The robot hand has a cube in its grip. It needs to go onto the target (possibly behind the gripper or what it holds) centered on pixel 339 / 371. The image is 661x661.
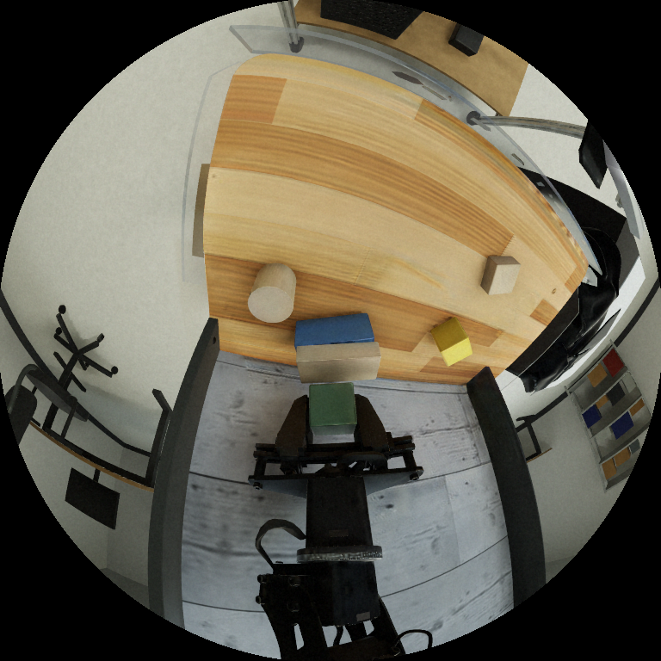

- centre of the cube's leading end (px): (331, 391)
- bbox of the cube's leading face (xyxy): [308, 381, 353, 399]
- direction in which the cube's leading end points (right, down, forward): [-0.05, -0.78, 0.63]
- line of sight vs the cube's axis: 66°
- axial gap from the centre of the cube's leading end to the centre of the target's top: 12 mm
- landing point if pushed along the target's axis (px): (330, 377)
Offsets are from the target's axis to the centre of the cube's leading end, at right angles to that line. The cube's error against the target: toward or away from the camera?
Away
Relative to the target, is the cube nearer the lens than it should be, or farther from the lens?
Farther
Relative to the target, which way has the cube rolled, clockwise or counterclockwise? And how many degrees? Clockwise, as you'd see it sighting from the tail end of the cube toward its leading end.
0°
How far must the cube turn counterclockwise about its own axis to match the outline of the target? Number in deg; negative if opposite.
0
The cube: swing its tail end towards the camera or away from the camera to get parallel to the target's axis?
towards
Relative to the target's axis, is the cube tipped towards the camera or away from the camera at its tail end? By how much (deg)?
6° away
